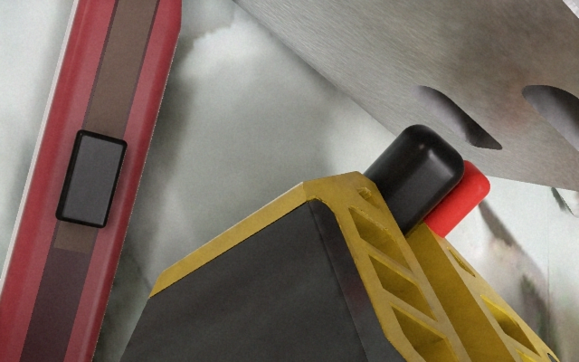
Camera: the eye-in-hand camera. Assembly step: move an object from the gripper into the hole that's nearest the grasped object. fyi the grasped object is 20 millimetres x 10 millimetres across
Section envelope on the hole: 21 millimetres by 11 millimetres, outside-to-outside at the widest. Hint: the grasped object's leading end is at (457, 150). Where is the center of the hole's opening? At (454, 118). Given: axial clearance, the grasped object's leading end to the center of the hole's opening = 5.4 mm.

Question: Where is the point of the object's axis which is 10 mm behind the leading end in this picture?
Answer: (419, 189)
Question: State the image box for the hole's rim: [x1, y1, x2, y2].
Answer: [409, 85, 502, 150]
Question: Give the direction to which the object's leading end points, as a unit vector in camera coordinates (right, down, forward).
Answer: [0.65, -0.72, -0.23]
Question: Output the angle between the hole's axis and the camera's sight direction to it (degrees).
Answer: 71
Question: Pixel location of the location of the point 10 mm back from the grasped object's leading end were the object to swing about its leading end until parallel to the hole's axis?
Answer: (430, 195)
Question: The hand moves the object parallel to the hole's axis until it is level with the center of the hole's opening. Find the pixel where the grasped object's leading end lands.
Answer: (471, 126)
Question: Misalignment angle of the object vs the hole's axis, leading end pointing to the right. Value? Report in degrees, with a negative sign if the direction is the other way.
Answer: 13
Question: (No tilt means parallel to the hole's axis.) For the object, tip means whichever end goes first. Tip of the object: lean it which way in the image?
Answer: Left
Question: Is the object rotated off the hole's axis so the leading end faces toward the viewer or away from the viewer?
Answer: Toward
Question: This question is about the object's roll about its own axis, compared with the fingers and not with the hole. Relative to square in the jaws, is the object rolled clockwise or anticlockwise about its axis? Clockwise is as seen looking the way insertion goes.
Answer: Anticlockwise
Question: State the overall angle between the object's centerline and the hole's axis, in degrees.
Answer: 23
